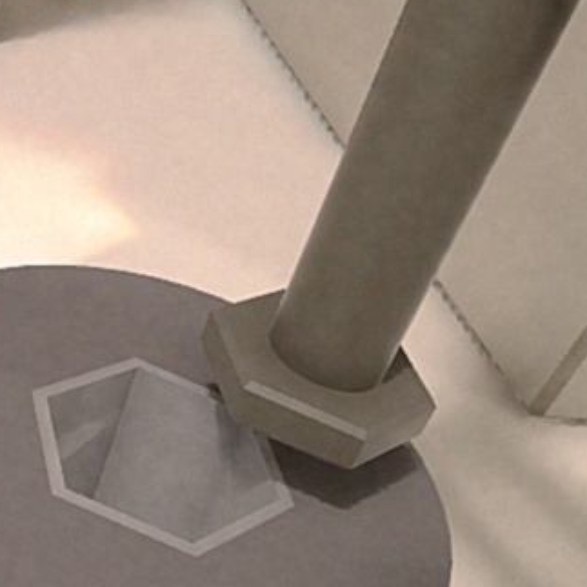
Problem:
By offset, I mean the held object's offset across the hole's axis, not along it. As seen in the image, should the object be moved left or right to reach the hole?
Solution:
Left

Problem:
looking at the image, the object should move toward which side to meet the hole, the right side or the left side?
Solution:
the left side

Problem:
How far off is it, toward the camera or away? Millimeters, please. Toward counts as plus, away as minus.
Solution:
-12.1 mm

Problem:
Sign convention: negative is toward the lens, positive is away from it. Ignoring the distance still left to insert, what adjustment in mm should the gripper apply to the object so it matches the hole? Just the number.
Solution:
-12.1
